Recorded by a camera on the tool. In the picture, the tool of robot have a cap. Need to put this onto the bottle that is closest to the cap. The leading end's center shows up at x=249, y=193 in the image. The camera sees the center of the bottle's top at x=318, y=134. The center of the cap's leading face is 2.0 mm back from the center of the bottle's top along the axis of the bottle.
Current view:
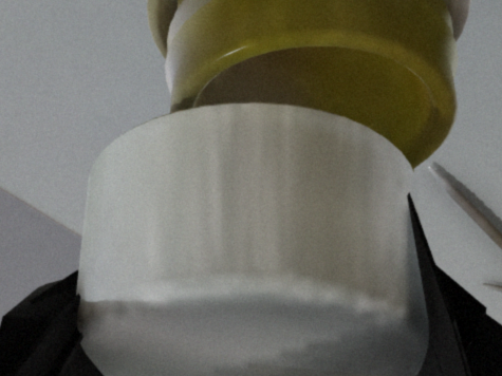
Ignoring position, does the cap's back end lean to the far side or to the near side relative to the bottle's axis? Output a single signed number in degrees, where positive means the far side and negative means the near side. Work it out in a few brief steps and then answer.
If it were straight, the cap would be seen about 59° from end-on
It's seen about 61° from end-on
Its back end leans 61 - 59 = 2° to the far side, so its leading end points to the near side
So: 2

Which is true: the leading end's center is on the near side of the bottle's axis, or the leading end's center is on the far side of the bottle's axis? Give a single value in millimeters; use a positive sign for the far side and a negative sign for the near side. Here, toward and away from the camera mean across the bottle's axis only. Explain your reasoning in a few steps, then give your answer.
Leading end at x=249, y=193, bottle at x=318, y=134
Gap along the axis ≈ 2.0 mm
Pushed straight on, it lands at x=249, y=176
Its miss has a component of 40.6 px to the far side
Scale that way ≈ 5.78 px/mm
Offset = 40.6 / 5.78 = 7.0 mm
So: 7.0

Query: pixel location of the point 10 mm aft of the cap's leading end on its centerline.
x=250, y=290
